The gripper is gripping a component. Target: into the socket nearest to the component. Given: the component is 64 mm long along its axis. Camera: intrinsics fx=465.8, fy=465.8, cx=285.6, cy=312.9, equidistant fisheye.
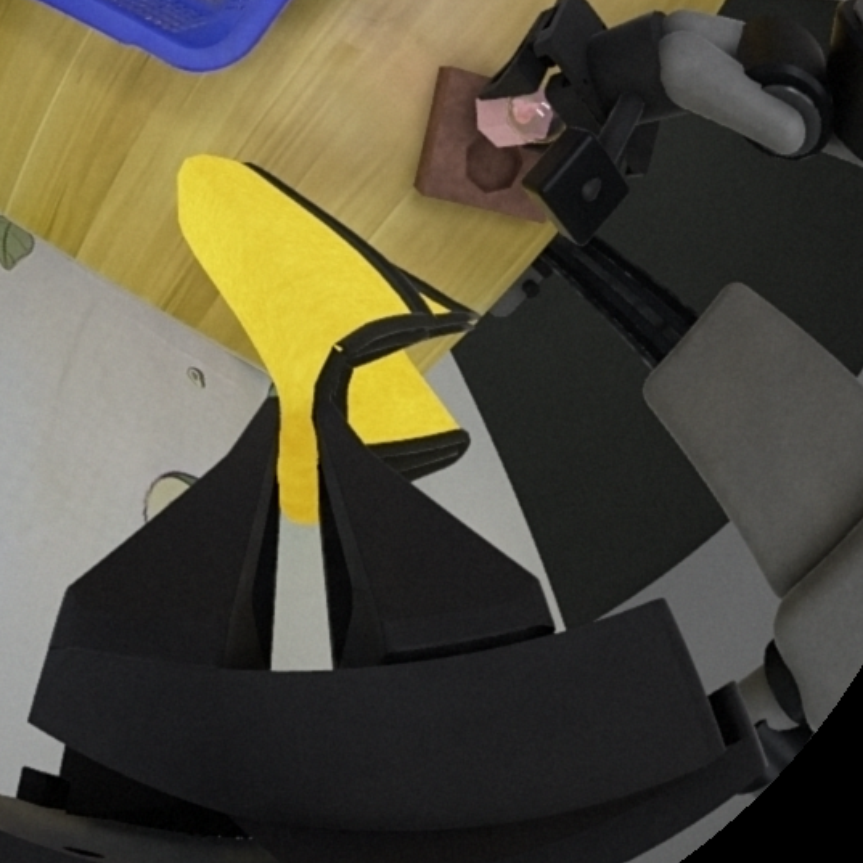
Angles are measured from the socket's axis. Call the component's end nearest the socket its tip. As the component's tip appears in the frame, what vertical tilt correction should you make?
Tip tilted up
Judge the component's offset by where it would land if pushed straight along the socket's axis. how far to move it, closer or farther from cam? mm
farther, 14.2 mm
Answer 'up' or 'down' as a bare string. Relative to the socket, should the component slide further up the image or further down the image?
down
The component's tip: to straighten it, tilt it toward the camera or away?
Away, by 6°.
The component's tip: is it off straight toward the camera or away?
Toward, by 6°.
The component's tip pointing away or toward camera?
toward
